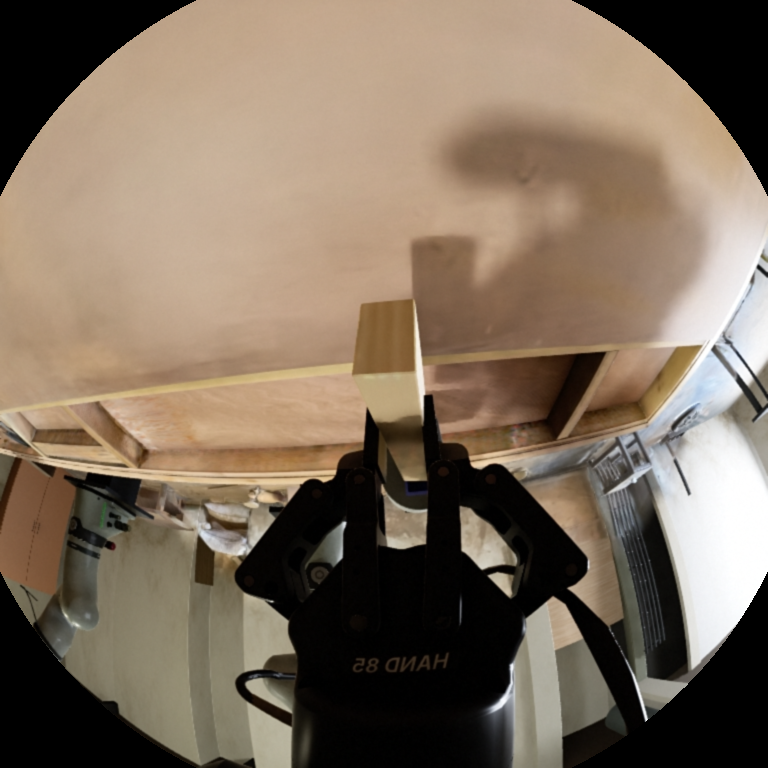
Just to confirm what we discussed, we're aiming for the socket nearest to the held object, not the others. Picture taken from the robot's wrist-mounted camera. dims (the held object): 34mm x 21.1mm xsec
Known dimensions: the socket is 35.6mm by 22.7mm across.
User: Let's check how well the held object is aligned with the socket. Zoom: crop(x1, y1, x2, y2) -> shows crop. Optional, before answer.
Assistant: crop(360, 380, 500, 520)
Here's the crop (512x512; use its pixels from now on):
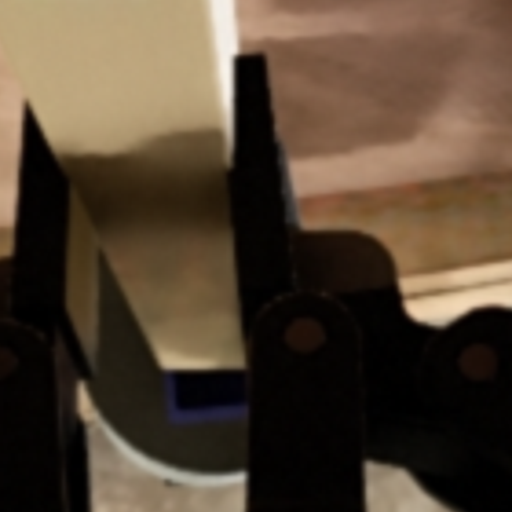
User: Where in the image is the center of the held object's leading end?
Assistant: (208, 297)
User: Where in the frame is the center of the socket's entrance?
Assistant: (217, 334)
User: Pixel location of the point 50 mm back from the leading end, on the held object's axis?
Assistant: (191, 226)
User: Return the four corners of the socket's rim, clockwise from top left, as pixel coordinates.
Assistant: (165, 268), (256, 260), (271, 401), (176, 410)
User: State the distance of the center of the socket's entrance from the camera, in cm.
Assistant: 26.5 cm
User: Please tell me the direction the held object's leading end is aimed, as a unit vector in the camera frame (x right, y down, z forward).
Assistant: [0.17, 0.51, 0.85]
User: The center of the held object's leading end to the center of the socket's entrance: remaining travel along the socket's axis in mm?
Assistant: Unclear from nearly end-on: roughly 12 to 40 mm. A side view would settle it.
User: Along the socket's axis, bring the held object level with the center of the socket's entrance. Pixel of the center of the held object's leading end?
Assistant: (205, 311)
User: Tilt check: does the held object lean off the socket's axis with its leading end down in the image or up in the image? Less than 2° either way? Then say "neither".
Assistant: Down
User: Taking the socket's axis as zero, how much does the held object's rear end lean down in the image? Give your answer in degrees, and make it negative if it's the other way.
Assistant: -2.9
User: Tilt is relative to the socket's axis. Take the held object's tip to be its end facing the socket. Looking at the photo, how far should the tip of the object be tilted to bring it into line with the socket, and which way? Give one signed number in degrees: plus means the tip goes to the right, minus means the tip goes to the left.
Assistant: -6.3°
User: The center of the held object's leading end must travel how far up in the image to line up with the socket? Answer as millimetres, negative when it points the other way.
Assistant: -6
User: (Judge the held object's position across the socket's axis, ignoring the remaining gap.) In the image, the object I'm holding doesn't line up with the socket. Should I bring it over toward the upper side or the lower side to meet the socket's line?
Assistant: lower
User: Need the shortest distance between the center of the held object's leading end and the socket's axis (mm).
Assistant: 6 mm
